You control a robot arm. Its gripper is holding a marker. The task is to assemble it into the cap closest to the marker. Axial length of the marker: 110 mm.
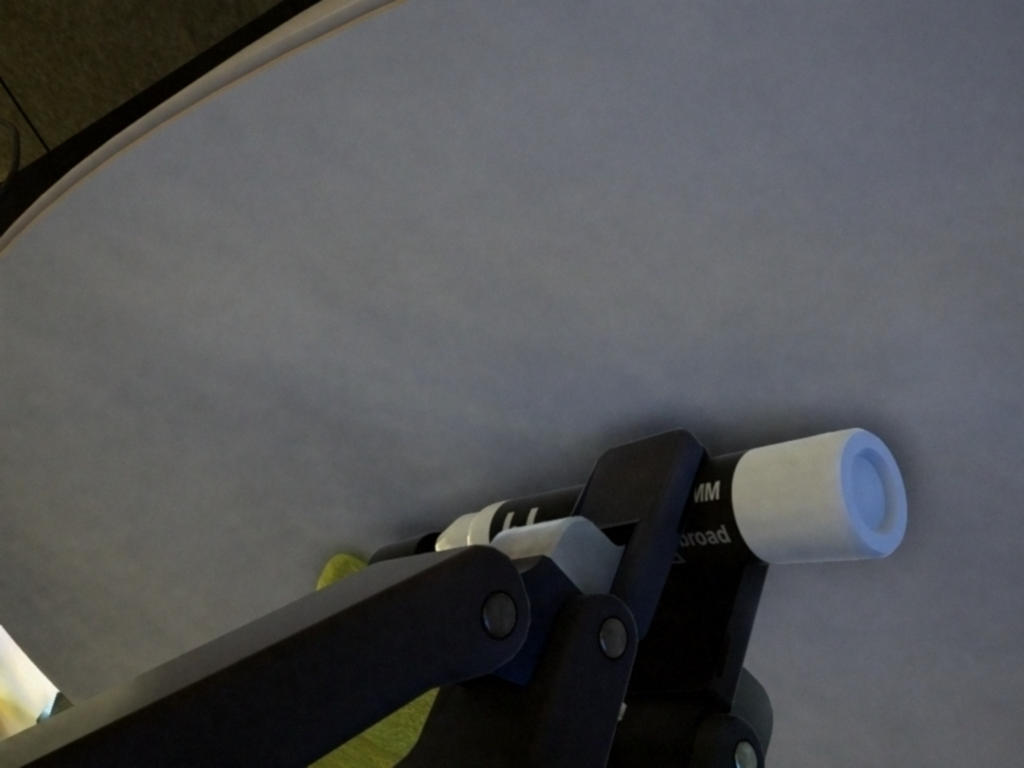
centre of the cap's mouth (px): (439, 561)
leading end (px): (449, 547)
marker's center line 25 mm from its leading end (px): (510, 539)
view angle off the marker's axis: 33°
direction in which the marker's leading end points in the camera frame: [-0.61, 0.23, 0.76]
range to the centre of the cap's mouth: 20.1 cm
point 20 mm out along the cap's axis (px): (485, 544)
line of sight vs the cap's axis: 33°
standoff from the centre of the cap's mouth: 2.3 mm
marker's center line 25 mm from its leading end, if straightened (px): (508, 524)
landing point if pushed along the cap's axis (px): (444, 549)
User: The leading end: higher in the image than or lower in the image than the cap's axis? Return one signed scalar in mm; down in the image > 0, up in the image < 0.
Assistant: -2.4
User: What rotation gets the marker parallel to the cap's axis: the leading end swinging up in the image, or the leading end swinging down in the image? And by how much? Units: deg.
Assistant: 8° down
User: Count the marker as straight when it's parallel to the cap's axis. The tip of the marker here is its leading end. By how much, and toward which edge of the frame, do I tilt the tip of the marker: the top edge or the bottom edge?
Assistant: 8° toward the bottom edge
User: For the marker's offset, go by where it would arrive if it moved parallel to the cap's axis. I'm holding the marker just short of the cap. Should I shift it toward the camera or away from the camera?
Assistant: I should shift it toward the camera.
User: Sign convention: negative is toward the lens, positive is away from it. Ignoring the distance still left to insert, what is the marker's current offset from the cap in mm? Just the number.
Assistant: 2.5
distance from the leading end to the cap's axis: 3.5 mm
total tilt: 8°
